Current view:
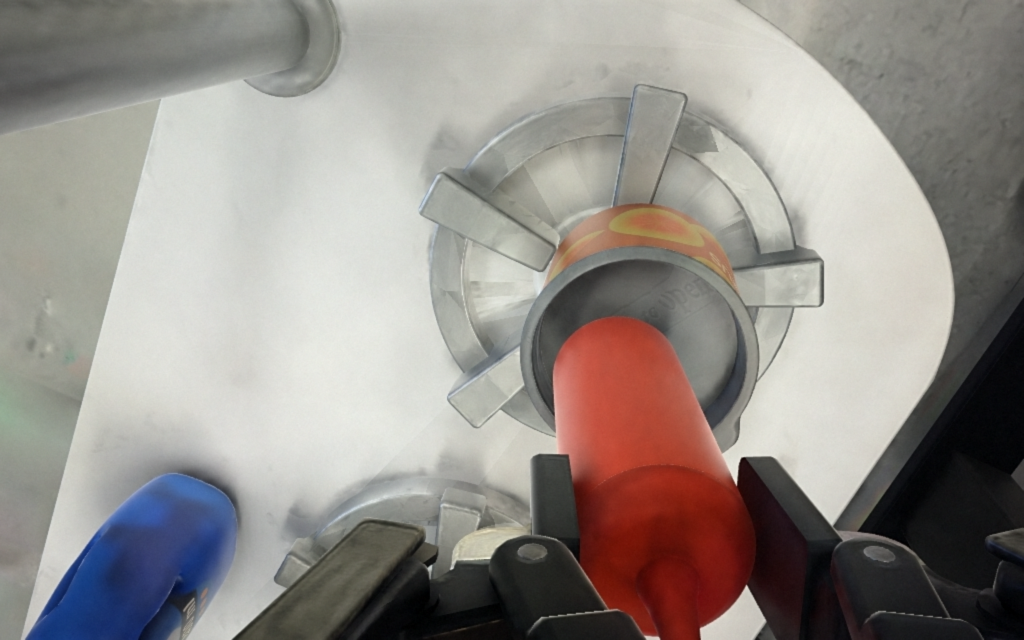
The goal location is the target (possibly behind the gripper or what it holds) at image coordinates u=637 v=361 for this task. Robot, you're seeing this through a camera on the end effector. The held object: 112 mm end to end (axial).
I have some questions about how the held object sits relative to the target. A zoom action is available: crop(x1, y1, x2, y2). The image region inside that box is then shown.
crop(320, 30, 930, 640)
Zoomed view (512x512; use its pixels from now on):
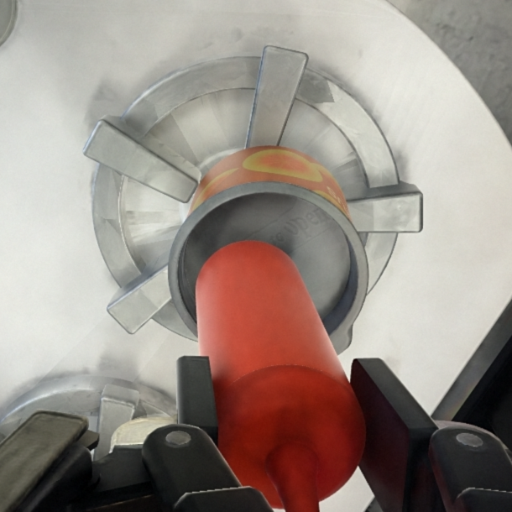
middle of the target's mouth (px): (266, 277)
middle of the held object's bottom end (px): (248, 288)
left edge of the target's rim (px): (178, 277)
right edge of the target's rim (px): (357, 277)
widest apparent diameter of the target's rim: 178 px
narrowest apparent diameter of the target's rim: 162 px
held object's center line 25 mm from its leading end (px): (256, 321)
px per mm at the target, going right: 3.0
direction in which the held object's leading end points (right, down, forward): [0.02, -0.32, 0.95]
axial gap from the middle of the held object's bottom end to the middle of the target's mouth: 6.3 mm
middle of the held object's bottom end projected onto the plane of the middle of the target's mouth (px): (248, 281)
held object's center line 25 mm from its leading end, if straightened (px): (247, 323)
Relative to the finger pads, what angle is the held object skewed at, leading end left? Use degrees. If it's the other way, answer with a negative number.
-1
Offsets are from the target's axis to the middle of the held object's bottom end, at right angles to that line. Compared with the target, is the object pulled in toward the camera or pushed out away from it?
Pushed out
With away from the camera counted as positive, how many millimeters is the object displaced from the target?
1.2 mm
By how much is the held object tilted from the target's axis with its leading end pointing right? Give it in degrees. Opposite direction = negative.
-6
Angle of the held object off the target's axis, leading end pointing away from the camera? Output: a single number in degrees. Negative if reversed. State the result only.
1
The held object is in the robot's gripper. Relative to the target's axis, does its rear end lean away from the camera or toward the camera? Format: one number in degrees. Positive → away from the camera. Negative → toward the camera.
-1
